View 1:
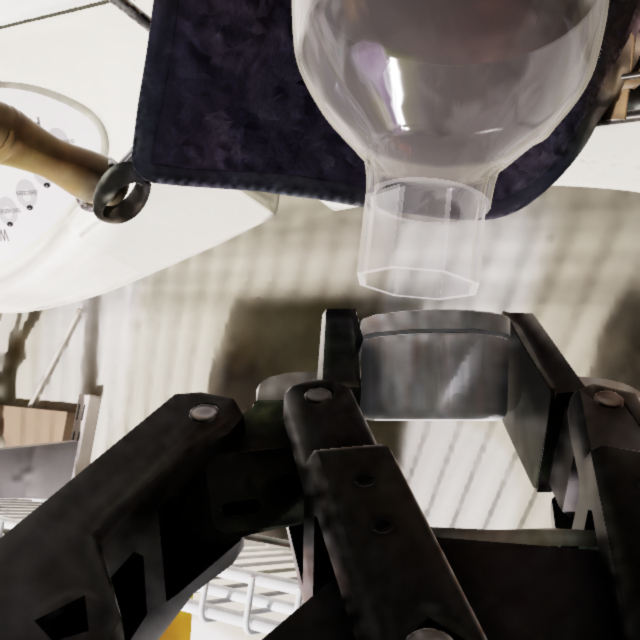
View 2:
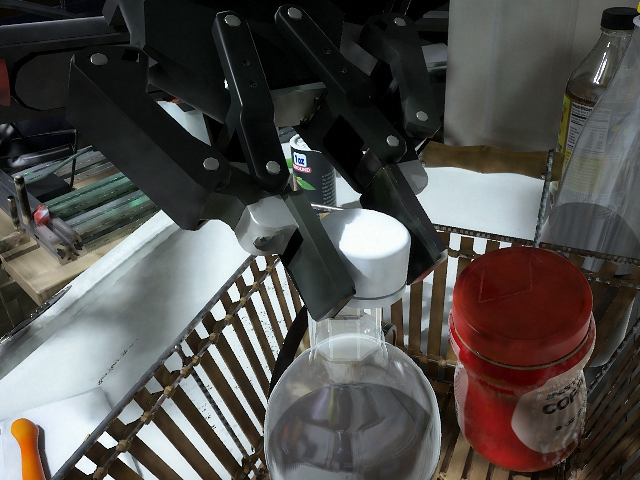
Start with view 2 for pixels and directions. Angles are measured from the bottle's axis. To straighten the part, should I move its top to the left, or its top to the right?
Top to the left
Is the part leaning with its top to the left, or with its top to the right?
Top to the right
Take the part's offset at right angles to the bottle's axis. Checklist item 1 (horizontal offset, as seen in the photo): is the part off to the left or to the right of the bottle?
Right
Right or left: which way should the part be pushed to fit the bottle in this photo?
It should be pushed to the left.
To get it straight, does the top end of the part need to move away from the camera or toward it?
Toward
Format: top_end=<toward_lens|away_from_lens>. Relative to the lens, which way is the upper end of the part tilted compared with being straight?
top_end=away_from_lens
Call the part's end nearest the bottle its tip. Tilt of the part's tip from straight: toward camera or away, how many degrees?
Toward, 2°
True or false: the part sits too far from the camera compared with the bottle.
True
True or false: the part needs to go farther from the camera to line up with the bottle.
False
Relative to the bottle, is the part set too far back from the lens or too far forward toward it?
Too far back from the lens, 1 mm.
